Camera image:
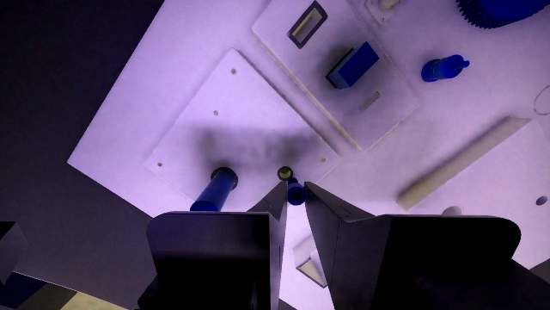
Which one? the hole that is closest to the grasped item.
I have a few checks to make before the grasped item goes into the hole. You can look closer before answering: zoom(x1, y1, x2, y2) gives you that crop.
zoom(250, 140, 350, 240)
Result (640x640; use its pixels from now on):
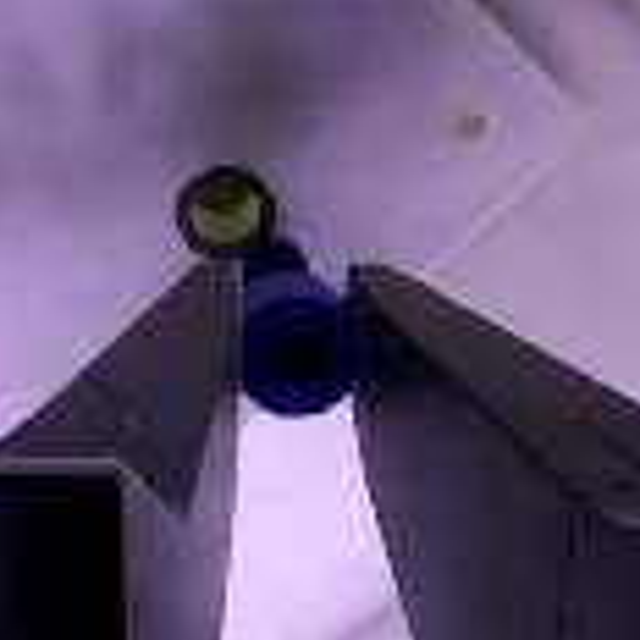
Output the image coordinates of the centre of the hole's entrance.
(225, 214)
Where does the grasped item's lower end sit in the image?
(273, 266)
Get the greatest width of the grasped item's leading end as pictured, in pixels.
66 px
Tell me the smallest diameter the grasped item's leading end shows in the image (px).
63 px
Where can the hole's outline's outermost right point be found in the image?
(260, 206)
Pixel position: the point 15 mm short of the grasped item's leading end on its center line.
(284, 309)
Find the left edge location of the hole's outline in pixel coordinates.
(190, 221)
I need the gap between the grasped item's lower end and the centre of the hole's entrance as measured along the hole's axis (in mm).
1.4 mm
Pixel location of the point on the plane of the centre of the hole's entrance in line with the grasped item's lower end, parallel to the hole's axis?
(271, 261)
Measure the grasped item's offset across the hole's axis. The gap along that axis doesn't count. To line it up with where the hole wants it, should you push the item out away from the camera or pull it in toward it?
Pull in
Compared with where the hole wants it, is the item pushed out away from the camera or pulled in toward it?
Pushed out
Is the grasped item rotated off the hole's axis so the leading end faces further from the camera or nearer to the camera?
further
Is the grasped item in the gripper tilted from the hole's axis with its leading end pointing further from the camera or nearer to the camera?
further
